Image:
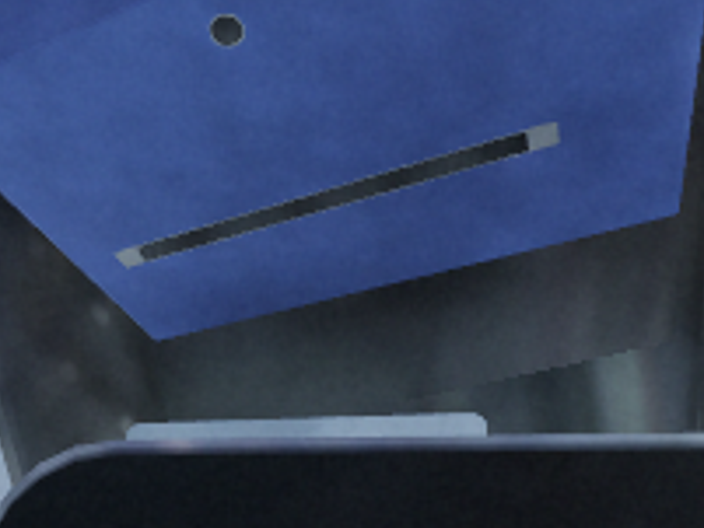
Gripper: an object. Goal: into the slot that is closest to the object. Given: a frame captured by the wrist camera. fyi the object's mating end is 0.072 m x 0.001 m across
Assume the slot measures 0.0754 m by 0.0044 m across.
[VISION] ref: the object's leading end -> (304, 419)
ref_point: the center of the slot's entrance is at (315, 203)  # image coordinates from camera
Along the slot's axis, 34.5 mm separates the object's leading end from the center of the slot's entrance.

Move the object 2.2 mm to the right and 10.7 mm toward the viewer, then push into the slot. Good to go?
No. Twist the object 19° anticlockwise, as seen from its rear end. Then make that move, and slide it straight in.
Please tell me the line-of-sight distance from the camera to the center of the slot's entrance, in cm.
18.1 cm
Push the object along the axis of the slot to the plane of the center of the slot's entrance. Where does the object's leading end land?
(303, 242)
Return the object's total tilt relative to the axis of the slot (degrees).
0°
